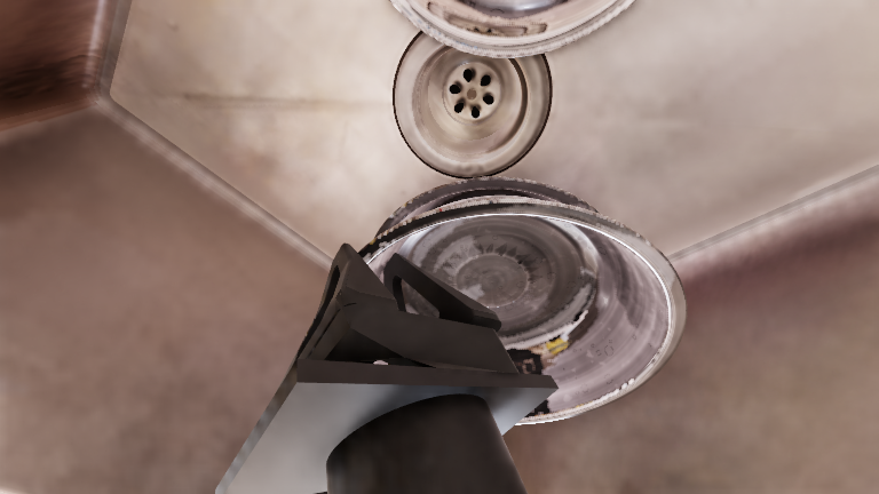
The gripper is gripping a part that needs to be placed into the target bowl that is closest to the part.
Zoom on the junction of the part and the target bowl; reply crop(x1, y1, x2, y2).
crop(240, 20, 710, 490)
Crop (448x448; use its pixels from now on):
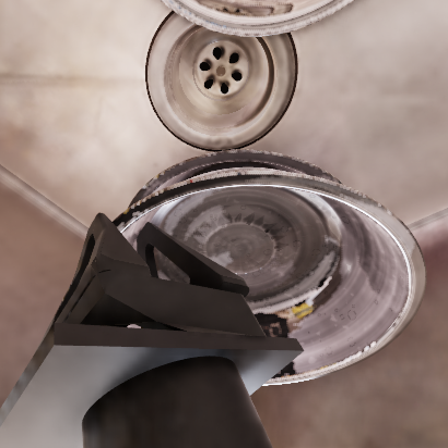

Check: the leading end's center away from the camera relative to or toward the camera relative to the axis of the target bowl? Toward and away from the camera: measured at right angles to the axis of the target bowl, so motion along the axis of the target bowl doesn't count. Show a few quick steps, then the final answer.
Leading end at (239, 248), target bowl at (237, 259)
Gap along the axis ≈ 5.3 mm
Pushed straight in, it lands at (239, 244)
Its miss has a component of 15.7 px toward the camera
Scale that way ≈ 0.84 px/mm
Offset = 15.7 / 0.84 = 18.7 mm
Answer: Toward

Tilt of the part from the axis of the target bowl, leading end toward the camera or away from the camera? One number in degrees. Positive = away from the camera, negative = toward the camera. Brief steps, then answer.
If it were straight, the part would be seen about 45° from end-on
It's seen about 43° from end-on
Its tail end leans 45 - 43 = 2° toward the camera, so its leading end points away from the camera
Answer: 2

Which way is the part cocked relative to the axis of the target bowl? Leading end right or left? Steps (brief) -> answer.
Leading end at (239, 248)
30 mm back along its center line: (241, 276)
If it were straight, that would be at (239, 277)
The difference has a component of 1.6 px right
At about 1.4 px/mm, that's 1.6 / 1.4 = 1.1 mm
Its tail end leans asin(1.1 / 30) = 2° that way, so its leading end points left
Answer: Left
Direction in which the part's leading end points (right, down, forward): [0.08, -0.60, 0.80]
